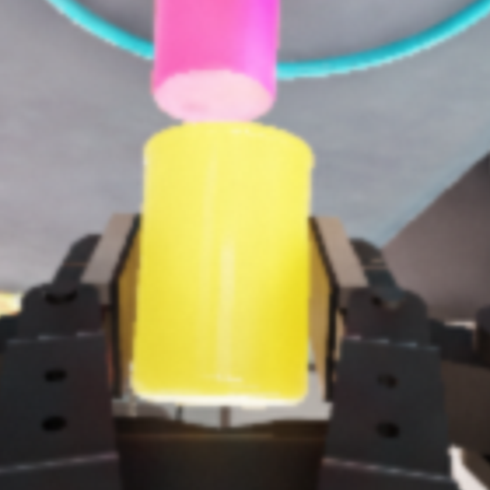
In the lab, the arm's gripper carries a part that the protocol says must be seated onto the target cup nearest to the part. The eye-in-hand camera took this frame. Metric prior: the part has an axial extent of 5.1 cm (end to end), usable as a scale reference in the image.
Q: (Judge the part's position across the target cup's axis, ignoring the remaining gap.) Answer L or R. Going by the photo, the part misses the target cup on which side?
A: R
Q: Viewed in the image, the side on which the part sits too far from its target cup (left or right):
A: Right
